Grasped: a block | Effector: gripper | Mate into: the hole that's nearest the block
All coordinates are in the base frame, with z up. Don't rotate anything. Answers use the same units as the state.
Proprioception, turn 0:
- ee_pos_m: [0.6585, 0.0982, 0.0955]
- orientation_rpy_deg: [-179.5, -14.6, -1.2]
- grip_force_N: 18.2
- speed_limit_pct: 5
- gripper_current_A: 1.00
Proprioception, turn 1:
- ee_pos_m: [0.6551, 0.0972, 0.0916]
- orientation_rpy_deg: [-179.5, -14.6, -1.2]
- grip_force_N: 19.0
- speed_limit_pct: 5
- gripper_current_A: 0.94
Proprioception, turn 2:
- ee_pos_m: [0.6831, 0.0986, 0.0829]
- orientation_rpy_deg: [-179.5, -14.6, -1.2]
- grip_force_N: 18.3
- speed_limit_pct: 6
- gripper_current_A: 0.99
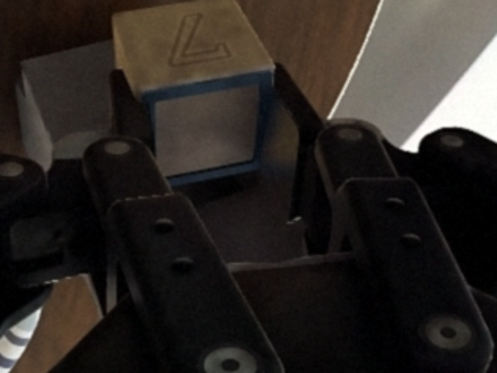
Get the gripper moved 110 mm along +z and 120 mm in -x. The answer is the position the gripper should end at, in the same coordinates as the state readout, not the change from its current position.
[0.5631, 0.0986, 0.1929]
